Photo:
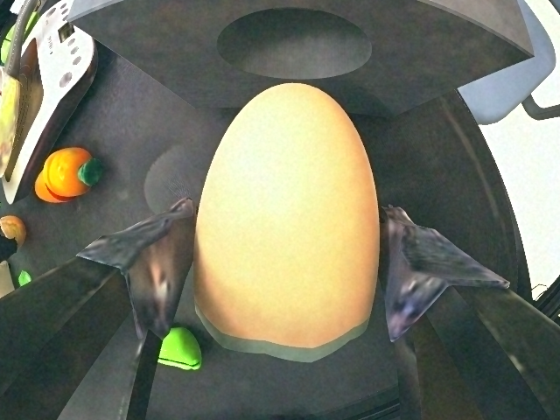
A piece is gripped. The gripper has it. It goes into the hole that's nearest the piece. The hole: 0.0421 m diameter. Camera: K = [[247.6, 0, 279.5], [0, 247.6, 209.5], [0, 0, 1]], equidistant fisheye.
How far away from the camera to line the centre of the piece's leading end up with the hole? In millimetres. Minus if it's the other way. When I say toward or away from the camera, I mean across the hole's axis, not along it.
+11.0
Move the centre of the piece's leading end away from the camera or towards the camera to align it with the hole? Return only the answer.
Away
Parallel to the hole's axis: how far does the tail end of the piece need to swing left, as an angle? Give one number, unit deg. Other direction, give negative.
-1
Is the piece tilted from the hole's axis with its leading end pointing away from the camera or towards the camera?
Towards
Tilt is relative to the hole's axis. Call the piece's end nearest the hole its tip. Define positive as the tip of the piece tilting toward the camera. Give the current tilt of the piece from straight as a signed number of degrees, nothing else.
2
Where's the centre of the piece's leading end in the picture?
x=296, y=85
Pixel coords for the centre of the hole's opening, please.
x=294, y=52
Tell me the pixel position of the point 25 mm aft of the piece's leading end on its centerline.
x=290, y=198
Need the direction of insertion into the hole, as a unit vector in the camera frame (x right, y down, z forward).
[0.04, -0.99, -0.15]
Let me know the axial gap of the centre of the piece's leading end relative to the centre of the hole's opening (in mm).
14.6
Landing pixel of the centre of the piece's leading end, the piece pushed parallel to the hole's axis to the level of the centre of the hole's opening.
x=297, y=31
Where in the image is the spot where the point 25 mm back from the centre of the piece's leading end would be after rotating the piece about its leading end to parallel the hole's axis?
x=292, y=198
